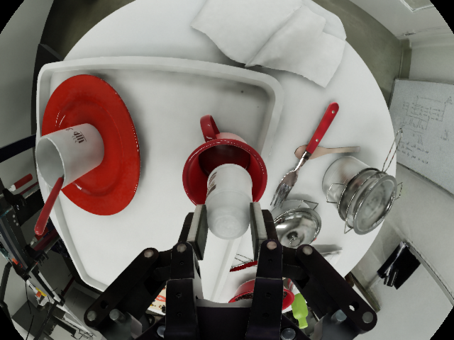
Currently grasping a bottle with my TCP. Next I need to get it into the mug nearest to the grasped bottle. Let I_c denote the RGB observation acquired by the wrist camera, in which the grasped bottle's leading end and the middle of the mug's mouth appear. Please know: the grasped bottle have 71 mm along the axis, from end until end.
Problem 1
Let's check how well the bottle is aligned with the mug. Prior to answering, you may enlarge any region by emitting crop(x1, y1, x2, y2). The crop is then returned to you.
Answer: crop(150, 140, 290, 280)
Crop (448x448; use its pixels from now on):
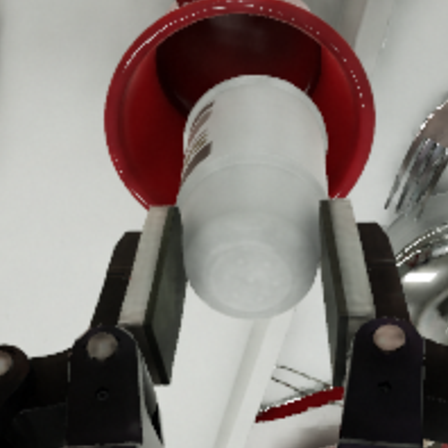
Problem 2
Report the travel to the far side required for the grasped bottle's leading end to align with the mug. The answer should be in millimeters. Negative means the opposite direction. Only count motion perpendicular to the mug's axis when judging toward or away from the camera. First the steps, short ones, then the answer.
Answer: Leading end at [255, 142], mug at [240, 134]
Gap along the axis ≈ 6.6 mm
Pushed straight in, it lands at [255, 134]
Its miss has a component of 0.6 px to the near side
Scale that way ≈ 2.75 px/mm
Offset = 0.6 / 2.75 = 0.2 mm
Answer: 0.2
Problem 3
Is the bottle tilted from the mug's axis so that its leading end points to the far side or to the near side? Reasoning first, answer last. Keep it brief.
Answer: Leading end at [255, 142]
50 mm back along its center line: [252, 228]
If it were straight, that would be at [256, 233]
The difference has a component of 5.1 px to the near side
At about 3.37 px/mm, that's 5.1 / 3.37 = 1.5 mm
Its back end leans asin(1.5 / 50) = 2° that way, so its leading end points to the far side
Answer: Far side
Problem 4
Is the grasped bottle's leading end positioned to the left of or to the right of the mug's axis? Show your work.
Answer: Leading end at [255, 142], mug at [240, 134]
Gap along the axis ≈ 6.6 mm
Pushed straight in, it lands at [255, 134]
Its miss has a component of 14.7 px right
Scale that way ≈ 3.03 px/mm
Offset = 14.7 / 3.03 = 4.9 mm
Answer: Right
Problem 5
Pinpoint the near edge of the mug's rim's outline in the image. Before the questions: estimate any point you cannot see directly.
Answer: [242, 13]
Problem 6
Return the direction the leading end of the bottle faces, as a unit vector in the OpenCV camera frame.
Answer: [0.03, -0.34, 0.94]
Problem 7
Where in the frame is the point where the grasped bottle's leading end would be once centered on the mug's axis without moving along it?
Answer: [240, 143]
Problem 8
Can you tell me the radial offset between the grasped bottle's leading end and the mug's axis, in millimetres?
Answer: 4.9 mm
